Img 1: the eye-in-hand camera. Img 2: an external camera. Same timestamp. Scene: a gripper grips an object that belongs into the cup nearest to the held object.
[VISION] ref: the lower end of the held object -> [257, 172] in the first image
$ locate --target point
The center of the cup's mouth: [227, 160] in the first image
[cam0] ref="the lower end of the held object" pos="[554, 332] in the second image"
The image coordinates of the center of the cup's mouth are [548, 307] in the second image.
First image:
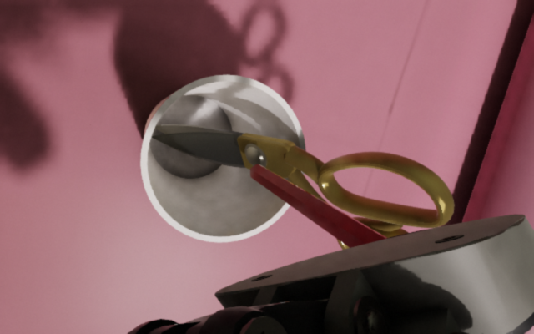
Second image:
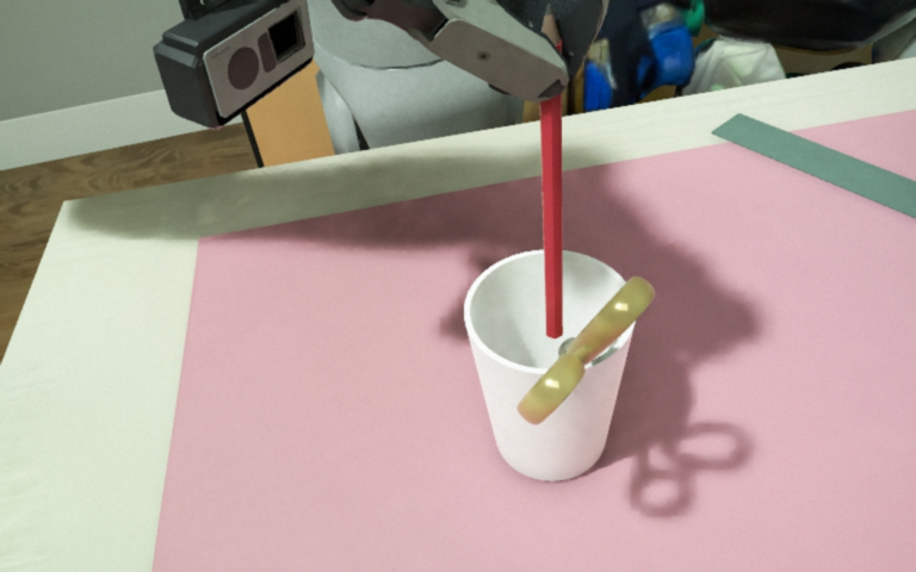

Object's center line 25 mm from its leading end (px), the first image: [272, 181]
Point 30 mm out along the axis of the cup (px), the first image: [243, 171]
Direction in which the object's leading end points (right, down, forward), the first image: [-0.29, -0.16, 0.94]
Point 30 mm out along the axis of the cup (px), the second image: [547, 262]
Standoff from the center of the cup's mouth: 0.2 mm
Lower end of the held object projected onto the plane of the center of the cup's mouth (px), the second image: [554, 332]
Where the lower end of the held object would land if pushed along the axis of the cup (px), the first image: [257, 172]

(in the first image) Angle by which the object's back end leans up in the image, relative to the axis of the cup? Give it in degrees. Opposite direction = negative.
0

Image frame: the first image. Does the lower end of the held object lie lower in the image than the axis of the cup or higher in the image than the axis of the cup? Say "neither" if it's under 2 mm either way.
Lower

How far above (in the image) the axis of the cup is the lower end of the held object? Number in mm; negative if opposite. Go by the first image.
-6.6

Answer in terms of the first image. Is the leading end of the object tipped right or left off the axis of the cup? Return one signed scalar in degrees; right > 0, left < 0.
1

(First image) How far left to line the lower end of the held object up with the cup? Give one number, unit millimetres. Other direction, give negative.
15.3

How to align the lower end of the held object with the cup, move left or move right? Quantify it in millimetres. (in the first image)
15.3 mm left
